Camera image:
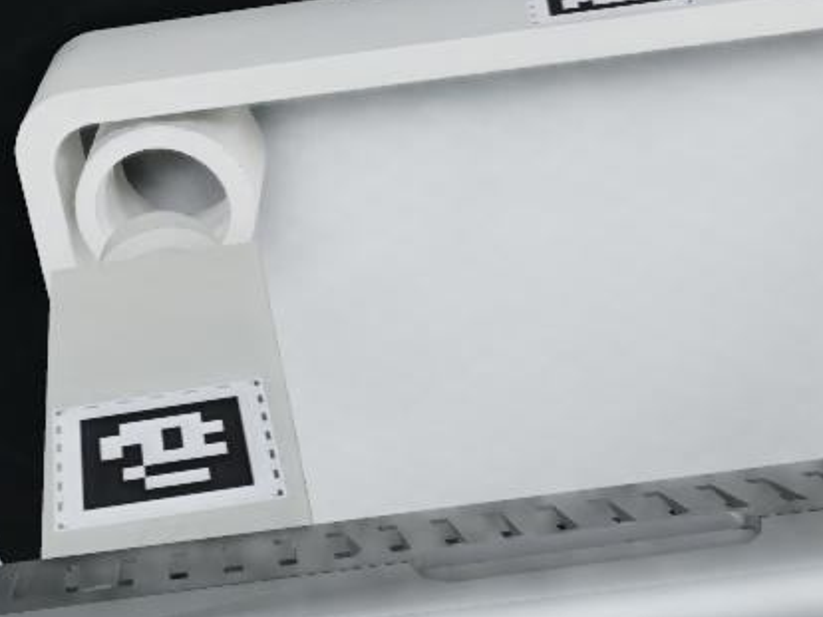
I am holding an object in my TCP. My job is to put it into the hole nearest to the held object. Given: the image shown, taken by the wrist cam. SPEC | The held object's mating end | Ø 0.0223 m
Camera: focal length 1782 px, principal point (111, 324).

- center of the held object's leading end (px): (161, 265)

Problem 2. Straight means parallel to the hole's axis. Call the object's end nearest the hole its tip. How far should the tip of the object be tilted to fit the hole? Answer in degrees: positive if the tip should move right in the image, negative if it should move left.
+9°

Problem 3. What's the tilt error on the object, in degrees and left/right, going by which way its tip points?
9° left
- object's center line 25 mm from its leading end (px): (168, 342)

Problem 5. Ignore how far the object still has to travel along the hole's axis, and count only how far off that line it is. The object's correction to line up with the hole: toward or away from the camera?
Away
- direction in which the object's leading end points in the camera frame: [-0.01, -0.48, 0.88]

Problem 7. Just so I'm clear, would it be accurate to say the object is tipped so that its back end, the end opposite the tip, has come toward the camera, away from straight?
Yes
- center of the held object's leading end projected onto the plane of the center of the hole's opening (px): (185, 171)
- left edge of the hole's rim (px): (96, 193)
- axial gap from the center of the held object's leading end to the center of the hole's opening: 36 mm
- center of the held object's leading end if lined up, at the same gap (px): (135, 308)
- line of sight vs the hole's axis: 27 deg
